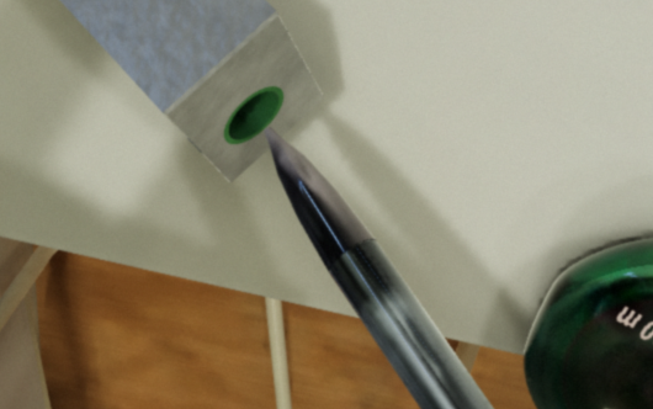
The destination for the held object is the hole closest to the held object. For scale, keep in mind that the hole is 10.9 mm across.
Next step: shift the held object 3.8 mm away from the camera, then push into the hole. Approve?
No. Swing the held object's back end 8° right, pivoting on its leading end. Then make that move, and push it straight in.
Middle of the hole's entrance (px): x=254, y=115
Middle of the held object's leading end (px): x=267, y=129
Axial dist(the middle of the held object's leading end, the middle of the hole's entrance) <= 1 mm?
No
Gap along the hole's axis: 5.4 mm
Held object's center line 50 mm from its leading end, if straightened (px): x=478, y=350
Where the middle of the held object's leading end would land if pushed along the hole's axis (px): x=246, y=108
